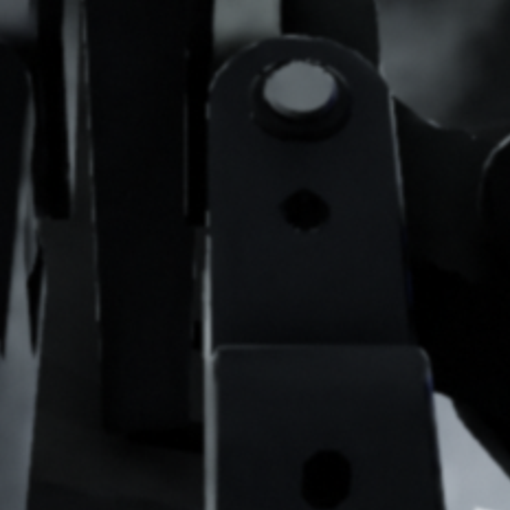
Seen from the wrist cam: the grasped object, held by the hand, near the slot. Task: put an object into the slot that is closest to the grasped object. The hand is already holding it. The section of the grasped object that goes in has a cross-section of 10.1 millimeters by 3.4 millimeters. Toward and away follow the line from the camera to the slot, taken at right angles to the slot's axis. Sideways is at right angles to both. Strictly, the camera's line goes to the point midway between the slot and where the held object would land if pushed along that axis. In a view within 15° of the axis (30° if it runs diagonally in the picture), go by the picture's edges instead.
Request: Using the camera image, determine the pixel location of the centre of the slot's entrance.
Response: (172, 433)

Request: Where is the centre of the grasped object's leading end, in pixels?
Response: (145, 426)

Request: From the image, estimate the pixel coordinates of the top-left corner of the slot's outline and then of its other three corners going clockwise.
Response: (128, 409), (217, 426), (217, 457), (126, 441)

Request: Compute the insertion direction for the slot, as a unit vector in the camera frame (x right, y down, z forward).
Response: [-0.26, 0.73, 0.64]

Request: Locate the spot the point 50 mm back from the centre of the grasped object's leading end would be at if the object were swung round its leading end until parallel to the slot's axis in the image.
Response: (273, 157)

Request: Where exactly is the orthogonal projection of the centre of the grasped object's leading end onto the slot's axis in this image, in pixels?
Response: (176, 426)

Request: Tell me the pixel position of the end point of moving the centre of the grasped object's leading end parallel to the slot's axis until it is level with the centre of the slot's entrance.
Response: (142, 433)

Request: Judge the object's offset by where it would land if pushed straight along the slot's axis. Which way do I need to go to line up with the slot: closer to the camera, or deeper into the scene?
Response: Deeper into the scene.

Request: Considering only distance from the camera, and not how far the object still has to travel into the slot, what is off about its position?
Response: It is too close to the camera

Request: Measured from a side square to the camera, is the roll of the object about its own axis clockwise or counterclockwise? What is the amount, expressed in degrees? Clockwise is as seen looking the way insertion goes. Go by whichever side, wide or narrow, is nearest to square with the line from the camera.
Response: counterclockwise, 4.8°

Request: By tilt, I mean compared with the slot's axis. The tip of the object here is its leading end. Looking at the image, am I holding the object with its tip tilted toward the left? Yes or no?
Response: No

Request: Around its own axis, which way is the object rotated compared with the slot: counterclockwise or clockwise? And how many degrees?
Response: counterclockwise, 7.7°

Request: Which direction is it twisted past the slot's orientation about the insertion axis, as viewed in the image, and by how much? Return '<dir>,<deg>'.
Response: counterclockwise,7.7

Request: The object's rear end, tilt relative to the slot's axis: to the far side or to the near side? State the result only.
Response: near side

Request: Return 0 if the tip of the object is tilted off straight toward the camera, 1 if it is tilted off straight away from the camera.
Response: 1
